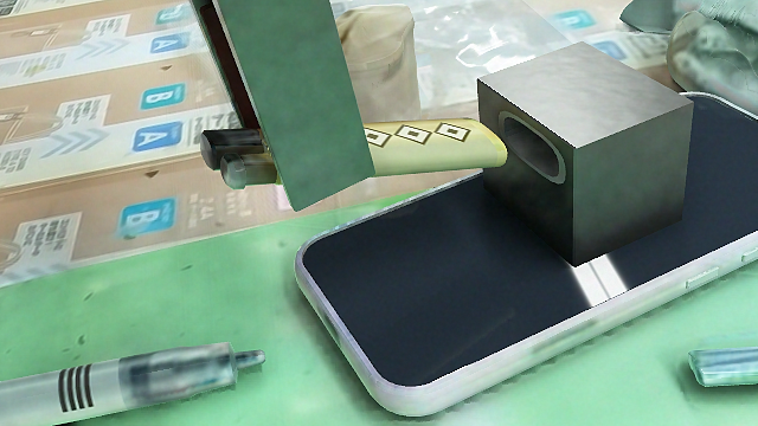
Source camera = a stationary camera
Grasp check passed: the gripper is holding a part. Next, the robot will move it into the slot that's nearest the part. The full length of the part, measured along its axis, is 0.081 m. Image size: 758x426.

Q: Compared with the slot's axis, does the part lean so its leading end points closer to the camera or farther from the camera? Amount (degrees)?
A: farther, 10°
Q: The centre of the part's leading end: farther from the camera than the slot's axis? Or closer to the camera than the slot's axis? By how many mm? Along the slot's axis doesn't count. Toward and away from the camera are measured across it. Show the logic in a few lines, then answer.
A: Leading end at (486, 141), slot at (530, 146)
Gap along the axis ≈ 6.7 mm
Pushed straight in, it lands at (506, 133)
Its miss has a component of 17.9 px farther from the camera
Scale that way ≈ 1.61 px/mm
Offset = 17.9 / 1.61 = 11.1 mm
Final answer: farther, 11.1 mm
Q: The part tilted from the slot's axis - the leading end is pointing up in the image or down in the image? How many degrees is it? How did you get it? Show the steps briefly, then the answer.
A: Leading end at (486, 141)
50 mm back along its center line: (327, 152)
If it were straight, that would be at (329, 200)
The difference has a component of 45.1 px up in the image
At about 3.73 px/mm, that's 45.1 / 3.73 = 12.1 mm
Its tail end leans asin(12.1 / 50) = 14° that way, so its leading end points down in the image
Final answer: down, 14°
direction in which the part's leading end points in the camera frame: [0.89, -0.10, 0.44]
